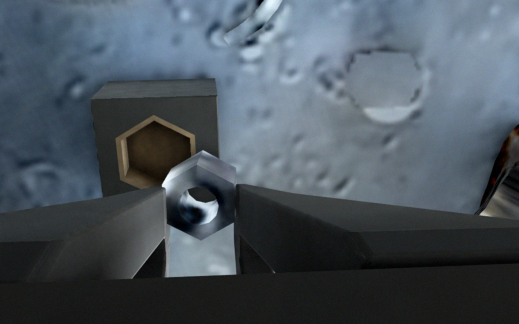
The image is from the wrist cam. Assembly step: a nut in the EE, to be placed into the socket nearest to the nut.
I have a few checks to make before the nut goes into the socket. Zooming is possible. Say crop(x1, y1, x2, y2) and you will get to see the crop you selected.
crop(90, 50, 320, 280)
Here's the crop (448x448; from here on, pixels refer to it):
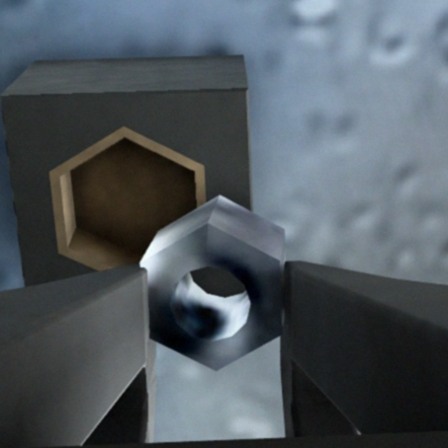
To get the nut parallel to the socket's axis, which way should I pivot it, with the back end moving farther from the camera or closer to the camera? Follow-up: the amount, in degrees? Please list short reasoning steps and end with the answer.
If it were straight, the nut would be seen about 22° from end-on
It's seen about 21° from end-on
Its back end leans 22 - 21 = 1° closer to the camera, so its leading end points farther from the camera
Answer: 1° farther
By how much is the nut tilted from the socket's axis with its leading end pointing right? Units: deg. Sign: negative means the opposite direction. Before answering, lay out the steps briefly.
Leading end at (223, 264)
10 mm back along its center line: (213, 295)
If it were straight, that would be at (223, 299)
The difference has a component of 11.2 px left
At about 9.34 px/mm, that's 11.2 / 9.34 = 1.2 mm
Its back end leans asin(1.2 / 10) = 7° that way, so its leading end points right
Answer: 7
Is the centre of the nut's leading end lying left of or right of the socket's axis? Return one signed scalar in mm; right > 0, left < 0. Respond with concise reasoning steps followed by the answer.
Leading end at (223, 264), socket at (130, 209)
Gap along the axis ≈ 8.1 mm
Pushed straight in, it lands at (223, 239)
Its miss has a component of 95.2 px right
Scale that way ≈ 8.15 px/mm
Offset = 95.2 / 8.15 = 11.7 mm
Answer: 11.7
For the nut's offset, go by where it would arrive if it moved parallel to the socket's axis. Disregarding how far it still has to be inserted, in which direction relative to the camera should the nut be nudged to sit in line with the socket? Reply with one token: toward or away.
toward
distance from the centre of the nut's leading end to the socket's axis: 12.0 mm
